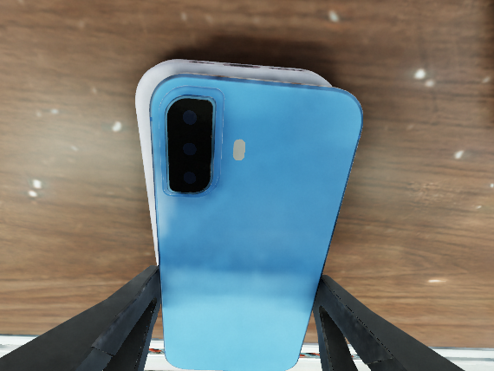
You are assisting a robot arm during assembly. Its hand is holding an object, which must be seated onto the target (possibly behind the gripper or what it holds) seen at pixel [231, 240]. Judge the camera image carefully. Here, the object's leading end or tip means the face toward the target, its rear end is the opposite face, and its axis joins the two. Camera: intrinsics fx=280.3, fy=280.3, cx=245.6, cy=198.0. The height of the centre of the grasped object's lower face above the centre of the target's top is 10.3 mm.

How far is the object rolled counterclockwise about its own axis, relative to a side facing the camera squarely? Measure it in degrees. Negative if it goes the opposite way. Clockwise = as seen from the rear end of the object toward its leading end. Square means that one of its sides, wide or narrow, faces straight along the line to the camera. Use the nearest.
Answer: -6
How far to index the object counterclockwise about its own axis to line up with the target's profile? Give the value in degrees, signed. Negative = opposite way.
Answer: 1
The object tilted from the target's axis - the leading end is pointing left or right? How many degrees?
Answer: 0°
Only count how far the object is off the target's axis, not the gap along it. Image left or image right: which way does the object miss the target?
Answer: Image right
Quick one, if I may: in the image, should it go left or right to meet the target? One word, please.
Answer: left
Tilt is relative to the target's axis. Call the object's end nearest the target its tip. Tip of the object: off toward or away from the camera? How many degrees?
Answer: Away, 6°
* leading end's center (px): (242, 255)
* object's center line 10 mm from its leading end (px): (242, 270)
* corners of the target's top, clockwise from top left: (127, 60), (350, 78), (284, 332), (165, 329)
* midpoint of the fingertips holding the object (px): (239, 280)
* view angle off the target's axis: 41°
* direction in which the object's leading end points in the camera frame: [-0.02, -0.45, 0.89]
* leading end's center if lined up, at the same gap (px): (230, 255)
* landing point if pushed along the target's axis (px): (242, 239)
